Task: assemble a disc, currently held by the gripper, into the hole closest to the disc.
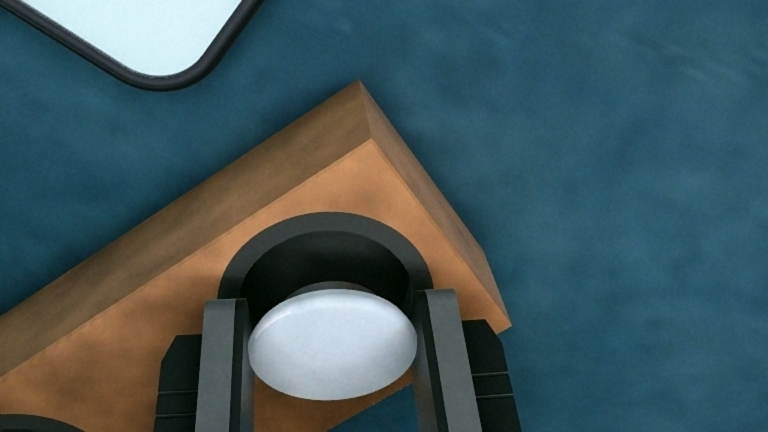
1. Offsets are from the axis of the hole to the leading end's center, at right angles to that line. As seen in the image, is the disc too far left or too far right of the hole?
Too far right

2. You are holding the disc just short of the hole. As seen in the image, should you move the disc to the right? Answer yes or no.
No

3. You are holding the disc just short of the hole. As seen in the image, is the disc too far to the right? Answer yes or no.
Yes

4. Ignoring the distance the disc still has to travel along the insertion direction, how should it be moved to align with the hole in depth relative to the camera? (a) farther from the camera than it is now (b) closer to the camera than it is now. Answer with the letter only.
a

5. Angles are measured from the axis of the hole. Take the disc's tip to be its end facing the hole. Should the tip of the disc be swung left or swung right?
It should be swung left.

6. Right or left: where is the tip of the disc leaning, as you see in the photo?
right

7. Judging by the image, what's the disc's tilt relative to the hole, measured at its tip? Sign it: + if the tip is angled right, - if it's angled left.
2°

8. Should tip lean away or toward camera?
away

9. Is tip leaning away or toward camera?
toward
